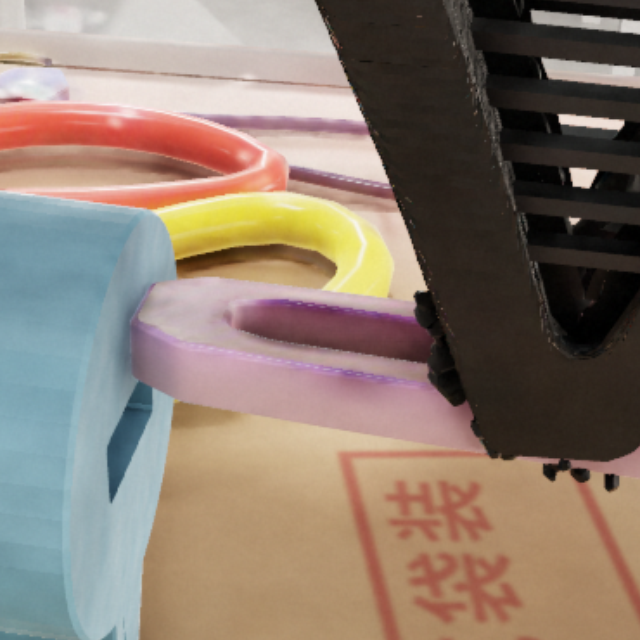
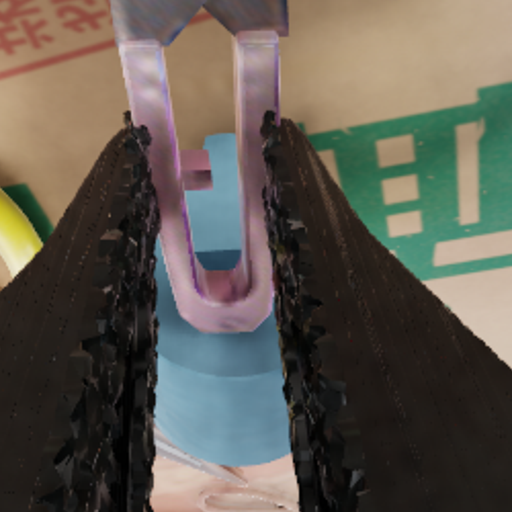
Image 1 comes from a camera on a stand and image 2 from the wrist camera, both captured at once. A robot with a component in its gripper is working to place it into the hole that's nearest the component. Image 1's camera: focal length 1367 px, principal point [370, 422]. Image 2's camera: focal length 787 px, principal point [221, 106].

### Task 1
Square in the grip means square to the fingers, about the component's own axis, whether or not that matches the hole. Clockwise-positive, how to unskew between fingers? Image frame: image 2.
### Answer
-2°
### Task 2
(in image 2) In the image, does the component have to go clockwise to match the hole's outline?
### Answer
No.
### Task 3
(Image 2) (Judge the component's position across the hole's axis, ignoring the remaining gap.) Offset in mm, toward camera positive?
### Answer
11 mm
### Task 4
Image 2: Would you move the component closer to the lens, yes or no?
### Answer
No
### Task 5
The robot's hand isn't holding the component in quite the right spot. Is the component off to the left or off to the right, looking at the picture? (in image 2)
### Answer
It's off to the left.
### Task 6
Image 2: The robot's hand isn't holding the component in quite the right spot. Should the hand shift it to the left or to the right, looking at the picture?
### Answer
It should shift it to the right.
